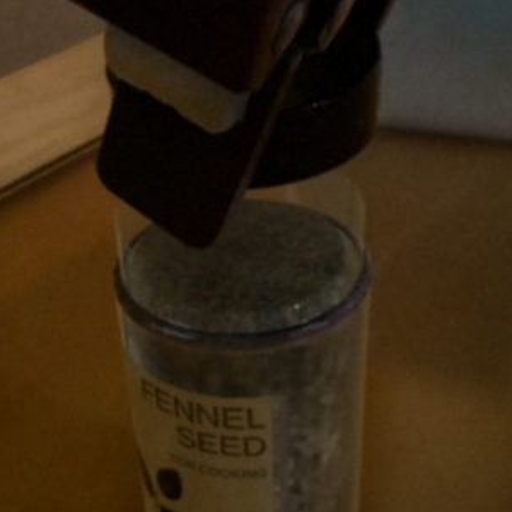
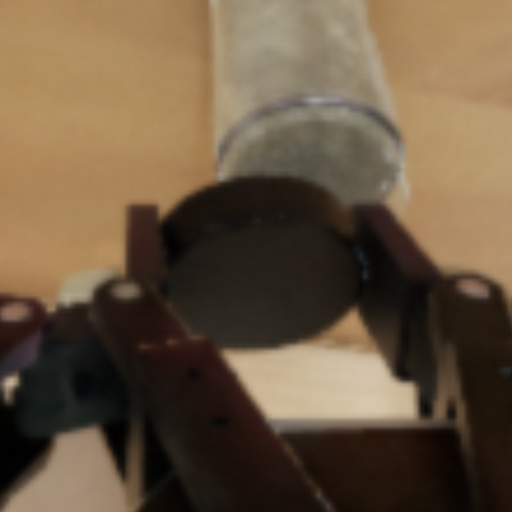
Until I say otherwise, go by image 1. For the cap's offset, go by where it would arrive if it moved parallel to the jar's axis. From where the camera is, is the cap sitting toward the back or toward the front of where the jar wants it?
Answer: back
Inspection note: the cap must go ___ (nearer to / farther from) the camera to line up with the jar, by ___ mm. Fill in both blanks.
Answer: Nearer to, 14 mm
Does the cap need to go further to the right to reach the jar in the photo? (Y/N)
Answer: N
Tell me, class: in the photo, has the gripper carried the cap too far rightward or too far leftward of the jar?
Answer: It has carried it too far rightward.
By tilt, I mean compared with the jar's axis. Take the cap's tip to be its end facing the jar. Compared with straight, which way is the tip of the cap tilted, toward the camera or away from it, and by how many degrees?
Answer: Away from the camera, 5.8°
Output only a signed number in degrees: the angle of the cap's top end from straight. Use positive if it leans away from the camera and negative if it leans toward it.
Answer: -5.8
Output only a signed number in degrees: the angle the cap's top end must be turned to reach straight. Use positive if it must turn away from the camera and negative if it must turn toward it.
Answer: 5.8
